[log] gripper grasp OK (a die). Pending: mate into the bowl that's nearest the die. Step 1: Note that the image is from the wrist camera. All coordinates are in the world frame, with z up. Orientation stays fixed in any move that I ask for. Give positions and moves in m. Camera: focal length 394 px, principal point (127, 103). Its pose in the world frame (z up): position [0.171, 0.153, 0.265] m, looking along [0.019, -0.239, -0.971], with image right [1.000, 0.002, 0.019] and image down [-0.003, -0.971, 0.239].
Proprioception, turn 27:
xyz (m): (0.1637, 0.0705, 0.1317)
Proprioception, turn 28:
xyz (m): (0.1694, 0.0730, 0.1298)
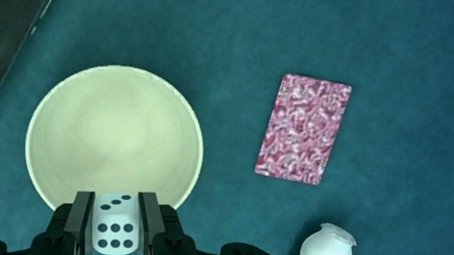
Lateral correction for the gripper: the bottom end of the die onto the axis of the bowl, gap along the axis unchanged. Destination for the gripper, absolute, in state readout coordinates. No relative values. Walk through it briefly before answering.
Now at (0.1694, 0.0730, 0.1298)
Move by (-0.0019, -0.0120, 0.0000)
x: 0.1694 - 0.0019 = 0.1675
y: 0.0730 - 0.0120 = 0.0610
z: 0.1298 + 0.0000 = 0.1298
Answer: (0.1675, 0.0610, 0.1298)

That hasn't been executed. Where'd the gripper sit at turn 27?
(0.1637, 0.0705, 0.1317)

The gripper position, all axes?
(0.1694, 0.0730, 0.1298)
